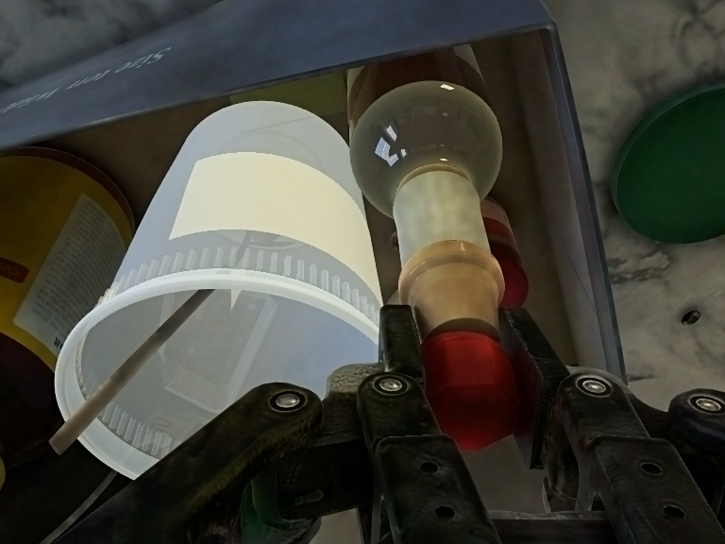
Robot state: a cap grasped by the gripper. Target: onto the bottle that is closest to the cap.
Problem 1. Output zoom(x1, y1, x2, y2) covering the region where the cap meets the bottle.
zoom(360, 280, 520, 440)
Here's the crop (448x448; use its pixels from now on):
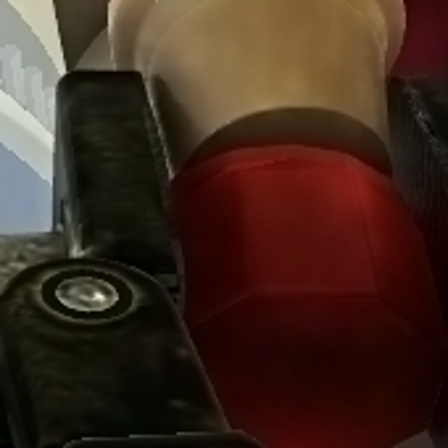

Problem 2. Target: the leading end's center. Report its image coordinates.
(270, 244)

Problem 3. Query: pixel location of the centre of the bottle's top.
(285, 184)

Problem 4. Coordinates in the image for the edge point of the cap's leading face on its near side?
(251, 145)

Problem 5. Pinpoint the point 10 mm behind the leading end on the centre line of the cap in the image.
(286, 340)

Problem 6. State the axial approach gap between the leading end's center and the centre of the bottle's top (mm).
1.9

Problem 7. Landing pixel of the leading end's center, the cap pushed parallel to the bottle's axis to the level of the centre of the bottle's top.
(267, 228)

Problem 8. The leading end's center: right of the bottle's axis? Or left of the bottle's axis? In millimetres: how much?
2.1 mm left

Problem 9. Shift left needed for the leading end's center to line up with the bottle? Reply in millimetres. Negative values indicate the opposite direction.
-2.1

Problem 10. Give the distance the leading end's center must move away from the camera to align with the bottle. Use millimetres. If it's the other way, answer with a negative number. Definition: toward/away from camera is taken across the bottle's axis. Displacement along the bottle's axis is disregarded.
-4.8

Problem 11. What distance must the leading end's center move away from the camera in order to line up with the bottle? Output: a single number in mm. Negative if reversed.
-4.8

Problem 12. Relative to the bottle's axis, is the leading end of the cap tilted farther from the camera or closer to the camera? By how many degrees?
1° closer

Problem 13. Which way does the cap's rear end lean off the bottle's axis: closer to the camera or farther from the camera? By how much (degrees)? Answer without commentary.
1° farther

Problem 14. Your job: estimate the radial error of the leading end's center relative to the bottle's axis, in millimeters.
5.2
